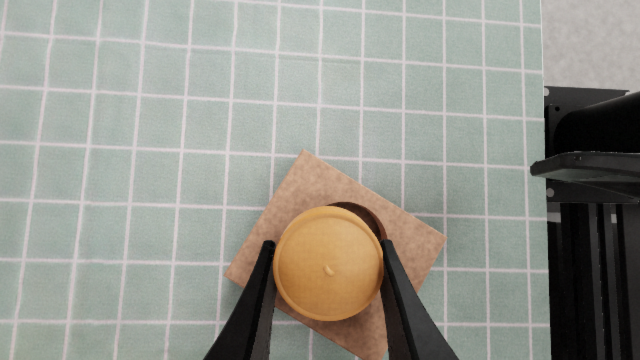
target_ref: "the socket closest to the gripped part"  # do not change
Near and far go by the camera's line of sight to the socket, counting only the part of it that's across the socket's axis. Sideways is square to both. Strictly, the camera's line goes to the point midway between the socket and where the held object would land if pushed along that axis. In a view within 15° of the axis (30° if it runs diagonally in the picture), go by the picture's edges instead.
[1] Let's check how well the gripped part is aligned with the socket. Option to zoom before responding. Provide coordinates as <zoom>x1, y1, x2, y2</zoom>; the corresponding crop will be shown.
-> <zoom>240, 150, 450, 360</zoom>
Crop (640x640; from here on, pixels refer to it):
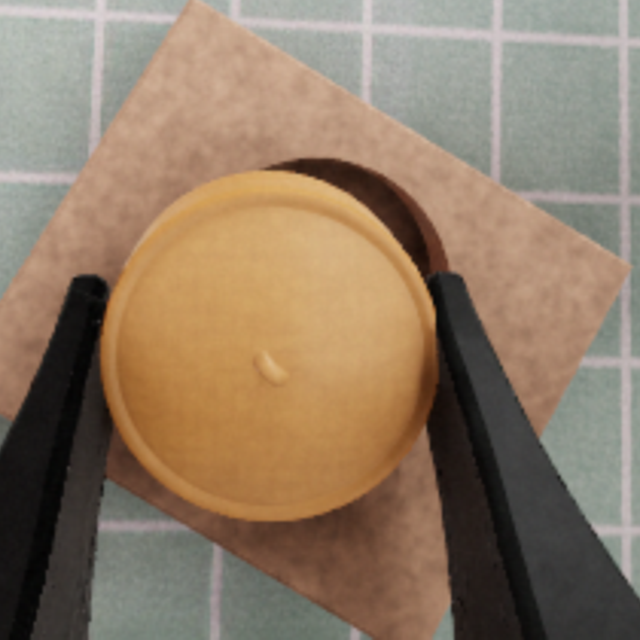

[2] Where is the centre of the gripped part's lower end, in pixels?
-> (266, 318)

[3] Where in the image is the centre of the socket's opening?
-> (317, 295)

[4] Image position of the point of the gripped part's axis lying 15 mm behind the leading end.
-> (269, 351)

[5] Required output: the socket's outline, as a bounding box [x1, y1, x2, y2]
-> [179, 157, 452, 437]

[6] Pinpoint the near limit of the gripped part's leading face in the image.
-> (200, 185)

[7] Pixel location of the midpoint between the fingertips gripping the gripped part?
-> (267, 292)

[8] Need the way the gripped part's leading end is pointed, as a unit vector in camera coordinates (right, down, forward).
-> [0.00, -0.06, 1.00]

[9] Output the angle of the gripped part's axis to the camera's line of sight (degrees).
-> 23

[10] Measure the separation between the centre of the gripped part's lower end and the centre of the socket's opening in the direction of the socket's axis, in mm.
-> 14.6

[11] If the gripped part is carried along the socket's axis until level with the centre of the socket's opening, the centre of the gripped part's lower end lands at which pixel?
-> (261, 300)

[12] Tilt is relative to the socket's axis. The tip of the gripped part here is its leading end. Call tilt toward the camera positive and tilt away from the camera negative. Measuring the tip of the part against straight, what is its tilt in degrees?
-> +5°

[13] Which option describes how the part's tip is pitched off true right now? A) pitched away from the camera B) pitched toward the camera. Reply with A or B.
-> B

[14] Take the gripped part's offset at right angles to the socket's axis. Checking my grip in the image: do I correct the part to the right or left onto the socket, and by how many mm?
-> Right, 12.1 mm

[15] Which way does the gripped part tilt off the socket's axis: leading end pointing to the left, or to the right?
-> right

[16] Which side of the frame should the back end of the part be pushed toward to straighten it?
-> Right

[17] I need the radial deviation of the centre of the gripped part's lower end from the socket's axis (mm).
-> 13.0
